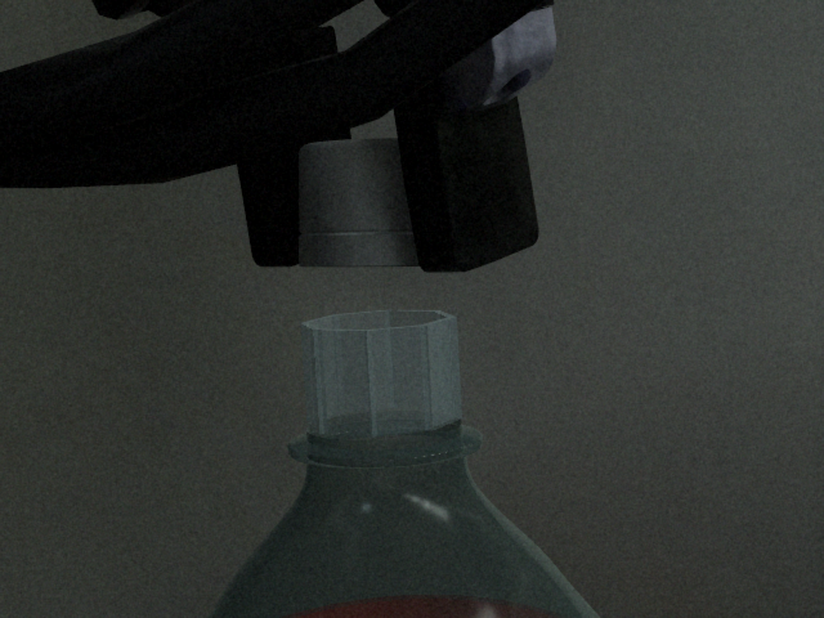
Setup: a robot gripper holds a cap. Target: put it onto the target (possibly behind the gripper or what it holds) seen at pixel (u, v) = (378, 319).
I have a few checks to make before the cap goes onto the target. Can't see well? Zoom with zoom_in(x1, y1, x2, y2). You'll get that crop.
zoom_in(250, 110, 620, 480)
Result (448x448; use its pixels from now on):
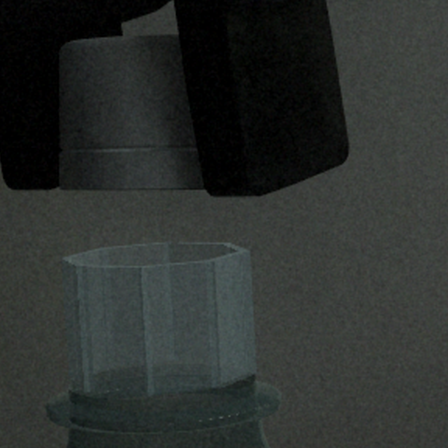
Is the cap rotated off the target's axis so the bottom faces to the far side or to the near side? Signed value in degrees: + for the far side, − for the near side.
-5.2
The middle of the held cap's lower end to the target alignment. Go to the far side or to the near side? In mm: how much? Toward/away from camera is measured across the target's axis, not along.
0.5 mm to the near side
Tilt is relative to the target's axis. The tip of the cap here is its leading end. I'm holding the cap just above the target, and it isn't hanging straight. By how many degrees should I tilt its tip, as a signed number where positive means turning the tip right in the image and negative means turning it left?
2.4°
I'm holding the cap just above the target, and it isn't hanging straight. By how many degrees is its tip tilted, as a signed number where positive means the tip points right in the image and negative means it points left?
-2.4°
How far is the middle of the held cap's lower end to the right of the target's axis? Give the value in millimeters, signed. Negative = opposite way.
3.0
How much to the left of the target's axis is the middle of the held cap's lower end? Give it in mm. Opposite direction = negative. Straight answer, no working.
-3.0
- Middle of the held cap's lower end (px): [174, 189]
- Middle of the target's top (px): [155, 253]
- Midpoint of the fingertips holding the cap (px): [173, 180]
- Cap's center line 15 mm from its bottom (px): [172, 78]
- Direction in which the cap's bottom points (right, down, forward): [0.01, 1.00, 0.03]
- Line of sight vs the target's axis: 82.6 degrees
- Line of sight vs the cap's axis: 89.4 degrees
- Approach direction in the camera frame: [0.05, 0.99, 0.12]
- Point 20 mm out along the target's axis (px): [147, 106]
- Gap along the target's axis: 8.6 mm
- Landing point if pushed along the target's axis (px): [177, 252]
